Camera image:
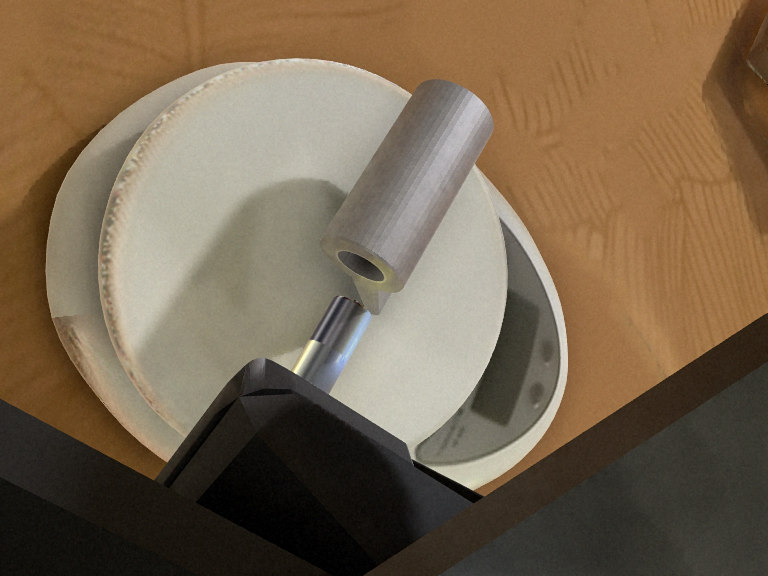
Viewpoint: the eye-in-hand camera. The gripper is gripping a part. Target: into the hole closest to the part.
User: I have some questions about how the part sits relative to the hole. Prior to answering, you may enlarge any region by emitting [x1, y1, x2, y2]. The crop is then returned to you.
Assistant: [280, 210, 480, 410]
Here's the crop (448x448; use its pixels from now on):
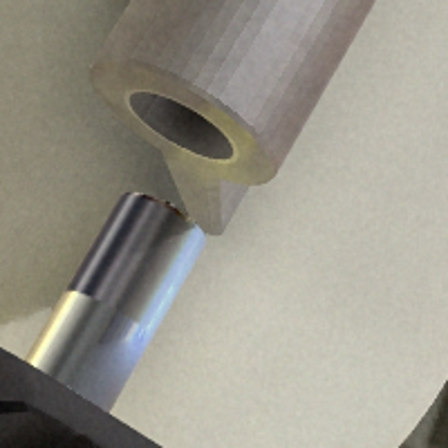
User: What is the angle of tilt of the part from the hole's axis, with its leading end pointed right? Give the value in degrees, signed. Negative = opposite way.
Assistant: -1
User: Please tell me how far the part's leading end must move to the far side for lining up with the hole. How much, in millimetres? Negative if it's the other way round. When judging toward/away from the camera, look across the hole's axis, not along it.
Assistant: -8
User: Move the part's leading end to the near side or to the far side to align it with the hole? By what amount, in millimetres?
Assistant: 8 mm to the near side
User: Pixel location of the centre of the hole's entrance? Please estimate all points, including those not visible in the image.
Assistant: (180, 125)
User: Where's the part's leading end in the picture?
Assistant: (168, 207)
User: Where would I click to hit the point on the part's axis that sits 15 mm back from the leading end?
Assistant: (95, 334)
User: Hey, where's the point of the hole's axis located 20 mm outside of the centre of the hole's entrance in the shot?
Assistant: (74, 300)
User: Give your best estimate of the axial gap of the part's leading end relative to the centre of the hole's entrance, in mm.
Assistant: 5
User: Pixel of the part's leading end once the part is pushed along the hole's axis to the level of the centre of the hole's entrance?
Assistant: (194, 163)
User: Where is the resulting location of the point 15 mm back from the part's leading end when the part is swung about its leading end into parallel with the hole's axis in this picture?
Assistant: (93, 333)
